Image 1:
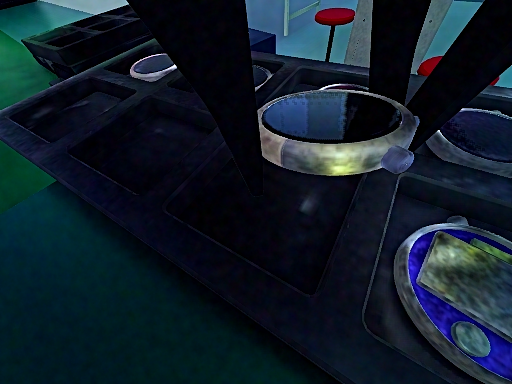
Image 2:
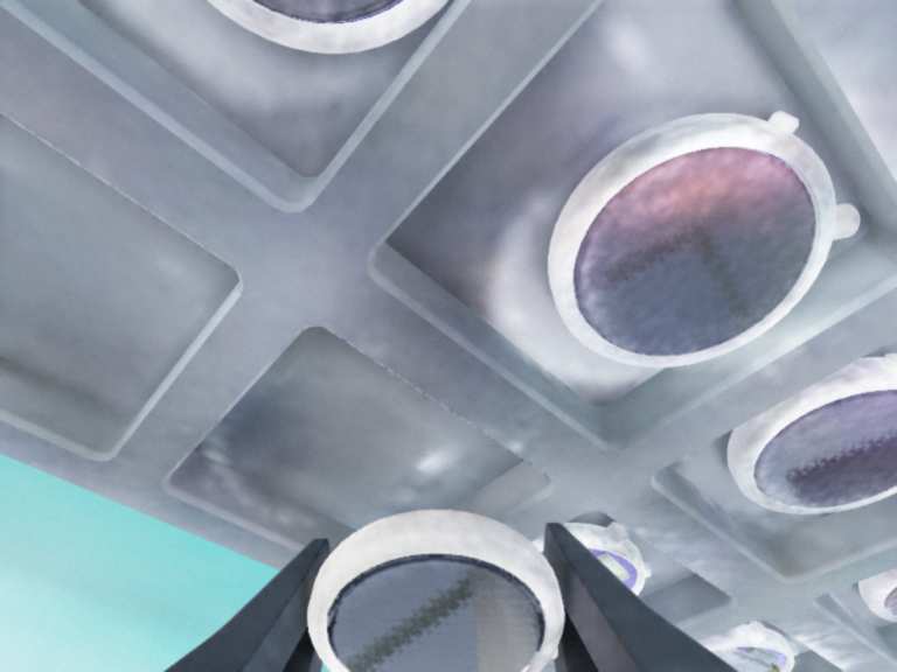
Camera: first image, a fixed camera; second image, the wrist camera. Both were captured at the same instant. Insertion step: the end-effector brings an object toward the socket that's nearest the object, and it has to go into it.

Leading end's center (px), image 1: (322, 137)
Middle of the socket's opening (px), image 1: (268, 183)
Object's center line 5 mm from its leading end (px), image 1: (324, 121)
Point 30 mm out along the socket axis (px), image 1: (265, 119)
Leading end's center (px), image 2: (436, 595)
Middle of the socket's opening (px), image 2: (358, 487)
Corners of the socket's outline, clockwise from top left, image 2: (310, 319), (563, 485), (388, 590), (157, 488)
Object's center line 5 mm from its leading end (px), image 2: (436, 619)
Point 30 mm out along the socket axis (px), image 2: (332, 631)
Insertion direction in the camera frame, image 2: [0.01, -0.59, 0.81]
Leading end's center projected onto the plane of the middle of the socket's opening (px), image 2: (439, 496)
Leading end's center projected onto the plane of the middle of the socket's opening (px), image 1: (313, 181)
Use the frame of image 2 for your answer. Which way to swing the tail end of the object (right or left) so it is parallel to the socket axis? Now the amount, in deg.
0°
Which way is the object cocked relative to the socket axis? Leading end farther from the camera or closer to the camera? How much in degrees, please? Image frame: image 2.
Farther, 12°
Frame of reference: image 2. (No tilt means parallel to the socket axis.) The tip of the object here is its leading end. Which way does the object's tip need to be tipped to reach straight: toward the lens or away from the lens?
Toward the lens, by 12°.
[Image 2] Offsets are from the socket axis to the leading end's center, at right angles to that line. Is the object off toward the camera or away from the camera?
away from the camera
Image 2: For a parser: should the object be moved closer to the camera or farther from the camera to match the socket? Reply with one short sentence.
It should be moved closer to the camera.
